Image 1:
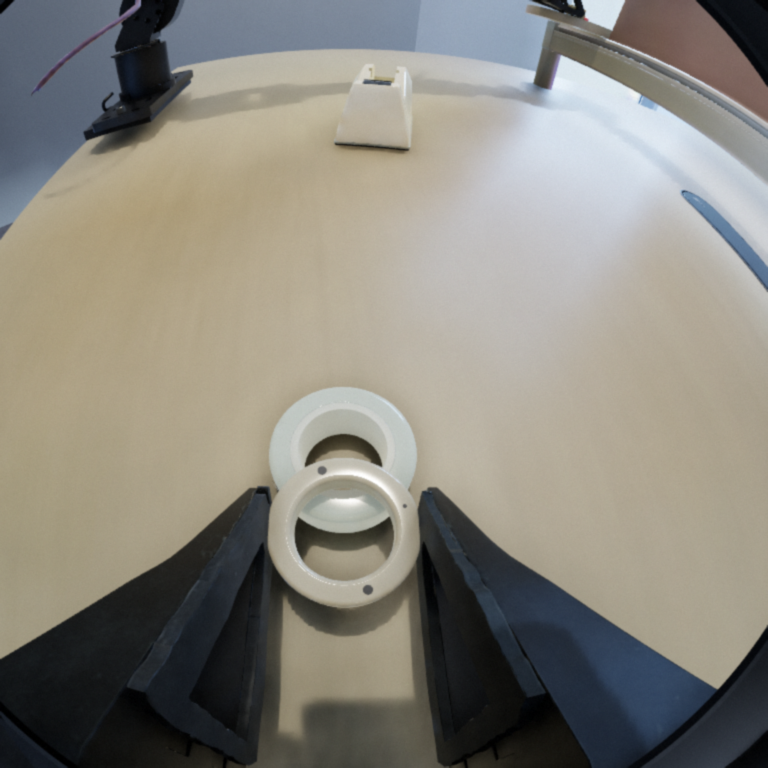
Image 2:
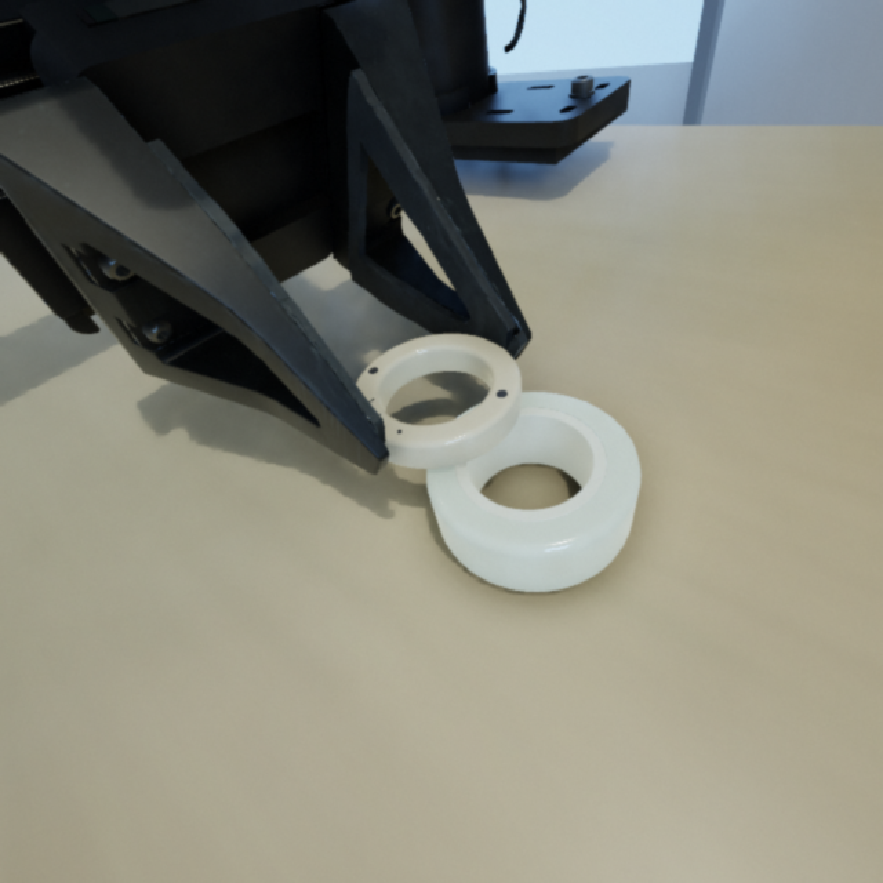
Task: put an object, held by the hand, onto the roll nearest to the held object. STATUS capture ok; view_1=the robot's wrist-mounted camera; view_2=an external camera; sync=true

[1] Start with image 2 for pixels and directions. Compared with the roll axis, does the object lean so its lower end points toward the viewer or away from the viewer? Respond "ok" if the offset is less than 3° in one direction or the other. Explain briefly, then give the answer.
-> If it were straight, the object would be seen about 48° from end-on
It's seen about 48° from end-on
Its tail end leans 48 - 48 = 0°
=> ok

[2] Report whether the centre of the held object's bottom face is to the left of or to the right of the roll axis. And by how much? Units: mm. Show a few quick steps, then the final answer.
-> Lower end at [439, 408], roll at [528, 458]
Gap along the axis ≈ 0.7 mm
Pushed straight on, it lands at [440, 410]
Its miss has a component of 79.3 px to the left
Scale that way ≈ 4.48 px/mm
Offset = 79.3 / 4.48 = 17.7 mm
=> 17.7 mm left

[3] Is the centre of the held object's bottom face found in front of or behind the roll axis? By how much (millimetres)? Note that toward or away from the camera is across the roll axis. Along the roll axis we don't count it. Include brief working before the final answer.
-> Image 2: lower end at [439, 408], roll at [528, 458]
Image 1: lower end at [344, 535], roll at [342, 447]
Let g be the gap along the axis, d the offset away from image 2's camera, and s the offset to the right in image 2
s ≈ -17.7 mm
In image 2 it looks 12.9 mm out along the axis: 0.65 g + 0.75 d + 0.1 s = 12.9
In image 1 it looks -23.3 mm out along the axis: 0.41 g - 0.65 d + 0.64 s = -23.3
Solving: g = 0.8 mm, d = 18.9 mm
=> 18.9 mm behind
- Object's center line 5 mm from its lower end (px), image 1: [343, 531]
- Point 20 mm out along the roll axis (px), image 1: [341, 414]
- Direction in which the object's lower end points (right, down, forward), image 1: [-0.07, 0.56, 0.82]
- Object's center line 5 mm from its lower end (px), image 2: [436, 392]
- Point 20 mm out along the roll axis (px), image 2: [524, 384]
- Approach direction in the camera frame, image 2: [0.17, 0.68, 0.72]
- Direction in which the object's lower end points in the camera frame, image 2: [0.16, 0.67, 0.72]
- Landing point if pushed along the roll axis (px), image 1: [344, 535]
